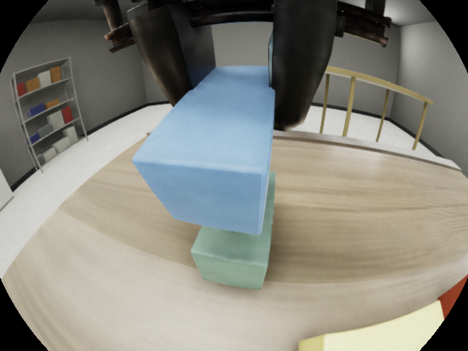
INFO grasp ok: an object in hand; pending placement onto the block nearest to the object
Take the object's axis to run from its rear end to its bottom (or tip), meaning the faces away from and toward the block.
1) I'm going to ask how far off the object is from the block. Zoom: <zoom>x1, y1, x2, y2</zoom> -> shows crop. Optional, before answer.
<zoom>90, 70, 350, 330</zoom>
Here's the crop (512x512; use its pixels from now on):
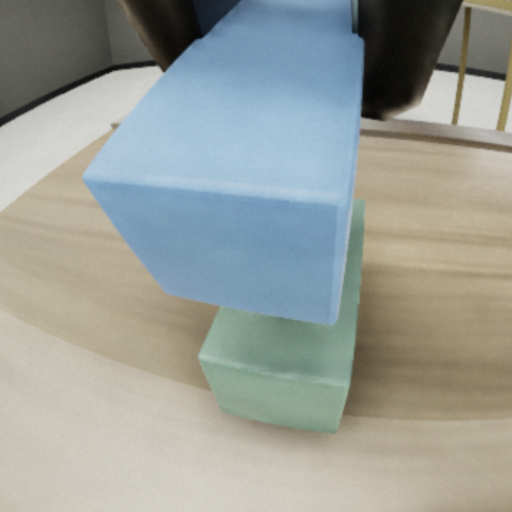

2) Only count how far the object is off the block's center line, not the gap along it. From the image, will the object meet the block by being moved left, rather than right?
No

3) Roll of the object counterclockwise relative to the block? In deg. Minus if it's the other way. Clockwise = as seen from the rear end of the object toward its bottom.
-0.6

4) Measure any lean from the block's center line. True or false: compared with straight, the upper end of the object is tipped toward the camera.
True

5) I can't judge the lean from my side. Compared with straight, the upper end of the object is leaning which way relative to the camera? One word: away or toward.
toward

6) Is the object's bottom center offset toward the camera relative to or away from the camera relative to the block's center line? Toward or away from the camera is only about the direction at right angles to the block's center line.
Away

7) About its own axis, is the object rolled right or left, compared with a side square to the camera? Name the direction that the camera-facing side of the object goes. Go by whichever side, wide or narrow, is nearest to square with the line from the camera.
Left

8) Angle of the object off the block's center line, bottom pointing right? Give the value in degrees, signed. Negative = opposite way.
+3.0

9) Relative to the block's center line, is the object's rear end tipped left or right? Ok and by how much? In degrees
Left, 3.0°
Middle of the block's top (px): (301, 261)
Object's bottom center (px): (285, 171)
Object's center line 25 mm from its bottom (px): (272, 58)
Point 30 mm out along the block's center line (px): (300, 144)
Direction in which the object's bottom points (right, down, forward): [0.09, 0.63, 0.77]
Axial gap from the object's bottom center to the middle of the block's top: 2.38 cm
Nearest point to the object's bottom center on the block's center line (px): (300, 172)
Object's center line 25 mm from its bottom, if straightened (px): (281, 45)
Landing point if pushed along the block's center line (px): (288, 259)
